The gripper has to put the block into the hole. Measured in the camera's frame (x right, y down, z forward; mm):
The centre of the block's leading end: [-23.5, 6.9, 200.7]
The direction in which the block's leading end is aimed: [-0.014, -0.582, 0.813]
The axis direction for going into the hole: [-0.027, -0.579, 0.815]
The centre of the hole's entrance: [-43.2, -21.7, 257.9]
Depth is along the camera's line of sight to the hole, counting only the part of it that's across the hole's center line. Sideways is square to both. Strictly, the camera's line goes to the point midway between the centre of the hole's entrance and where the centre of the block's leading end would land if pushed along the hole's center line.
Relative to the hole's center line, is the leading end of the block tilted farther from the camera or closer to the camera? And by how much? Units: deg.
0 degrees
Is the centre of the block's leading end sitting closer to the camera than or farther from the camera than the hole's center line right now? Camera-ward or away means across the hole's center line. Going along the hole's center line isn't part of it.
closer
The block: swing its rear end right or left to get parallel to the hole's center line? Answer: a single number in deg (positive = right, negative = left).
1
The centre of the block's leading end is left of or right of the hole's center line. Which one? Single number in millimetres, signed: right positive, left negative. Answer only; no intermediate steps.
15.4
